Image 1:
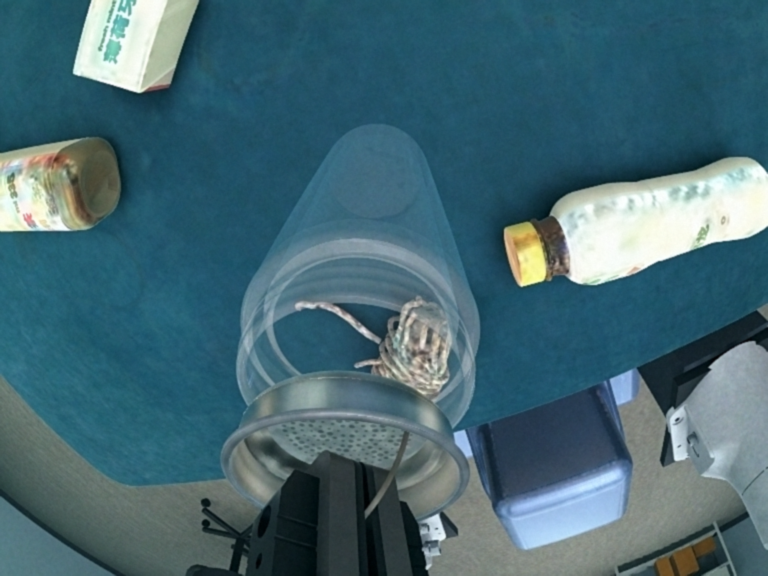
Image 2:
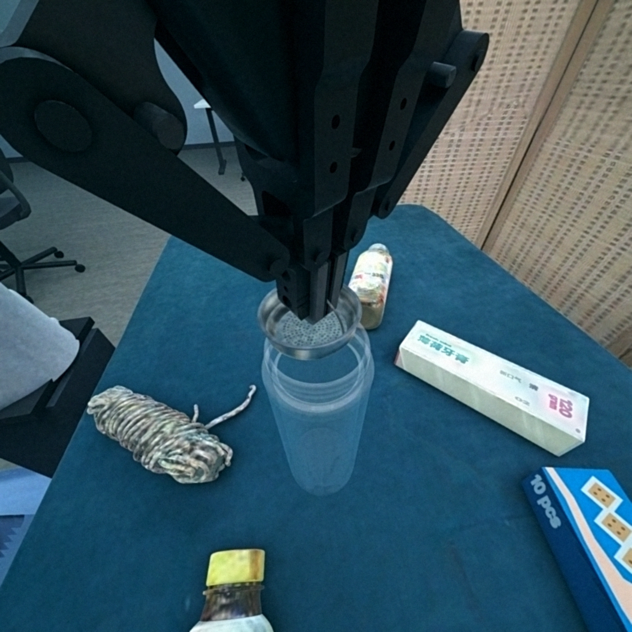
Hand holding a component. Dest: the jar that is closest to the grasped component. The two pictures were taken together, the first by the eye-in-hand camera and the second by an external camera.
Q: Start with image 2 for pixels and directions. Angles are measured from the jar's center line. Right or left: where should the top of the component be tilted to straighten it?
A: right
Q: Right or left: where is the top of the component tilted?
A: left
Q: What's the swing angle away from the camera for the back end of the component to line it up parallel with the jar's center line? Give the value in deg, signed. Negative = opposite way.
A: 1
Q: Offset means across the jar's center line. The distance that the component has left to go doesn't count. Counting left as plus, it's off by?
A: 2.5 mm
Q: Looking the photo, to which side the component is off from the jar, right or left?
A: Left
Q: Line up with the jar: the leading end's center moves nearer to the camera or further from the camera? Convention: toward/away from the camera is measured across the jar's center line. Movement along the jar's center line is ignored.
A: nearer
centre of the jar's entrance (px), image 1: (353,396)
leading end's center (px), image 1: (347,430)
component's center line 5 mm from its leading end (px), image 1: (346,448)
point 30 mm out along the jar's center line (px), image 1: (343,509)
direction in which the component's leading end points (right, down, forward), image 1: [-0.01, -0.56, 0.83]
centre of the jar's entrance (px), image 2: (316,340)
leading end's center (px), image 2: (311,328)
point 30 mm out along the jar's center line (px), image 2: (315,298)
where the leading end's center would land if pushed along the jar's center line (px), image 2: (312,338)
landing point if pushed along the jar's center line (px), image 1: (349,404)
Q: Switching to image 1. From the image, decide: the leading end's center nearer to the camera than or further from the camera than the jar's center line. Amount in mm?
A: 3.0 mm further
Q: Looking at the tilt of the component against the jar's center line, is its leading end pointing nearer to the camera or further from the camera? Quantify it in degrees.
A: 2° nearer
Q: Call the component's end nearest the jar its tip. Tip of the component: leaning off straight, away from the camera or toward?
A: Toward
